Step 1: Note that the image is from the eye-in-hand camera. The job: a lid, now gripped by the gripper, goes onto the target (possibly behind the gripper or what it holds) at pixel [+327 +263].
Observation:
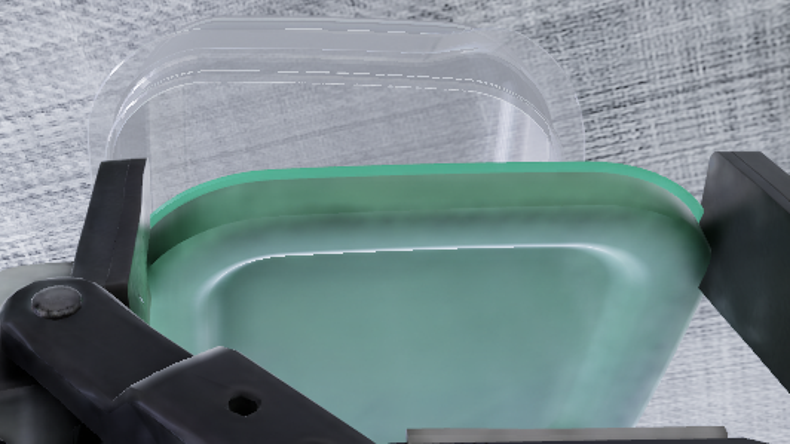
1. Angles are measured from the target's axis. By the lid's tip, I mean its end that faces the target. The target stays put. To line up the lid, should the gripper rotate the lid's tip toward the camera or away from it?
Rotate the tip 12° away from the camera.
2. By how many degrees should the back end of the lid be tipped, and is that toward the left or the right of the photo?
6°, toward the left.
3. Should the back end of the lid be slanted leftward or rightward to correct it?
It should be slanted leftward.
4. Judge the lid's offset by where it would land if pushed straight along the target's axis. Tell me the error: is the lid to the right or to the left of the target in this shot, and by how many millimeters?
To the right, 12.9 millimeters
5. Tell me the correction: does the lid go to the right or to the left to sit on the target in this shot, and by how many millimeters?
To the left, 12.9 millimeters
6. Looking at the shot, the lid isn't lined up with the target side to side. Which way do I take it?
Left
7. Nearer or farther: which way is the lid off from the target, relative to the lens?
Nearer
